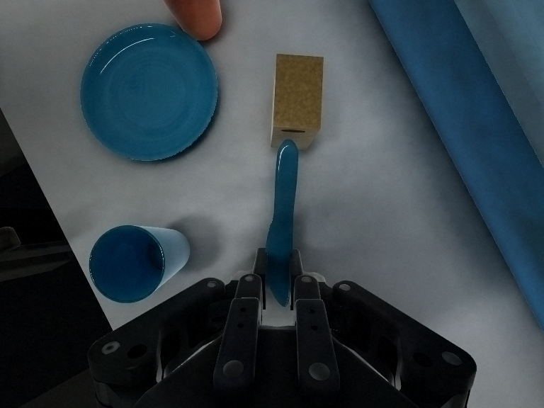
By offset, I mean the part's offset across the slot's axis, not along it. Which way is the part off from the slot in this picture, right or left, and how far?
Left, 2 mm
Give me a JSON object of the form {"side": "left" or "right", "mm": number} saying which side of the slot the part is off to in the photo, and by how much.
{"side": "left", "mm": 2}
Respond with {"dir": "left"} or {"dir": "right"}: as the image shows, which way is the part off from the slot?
{"dir": "left"}
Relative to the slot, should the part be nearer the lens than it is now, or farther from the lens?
Nearer
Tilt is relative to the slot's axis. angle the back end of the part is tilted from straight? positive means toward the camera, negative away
-12°
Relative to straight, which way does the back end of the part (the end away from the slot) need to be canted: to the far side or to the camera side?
Camera side
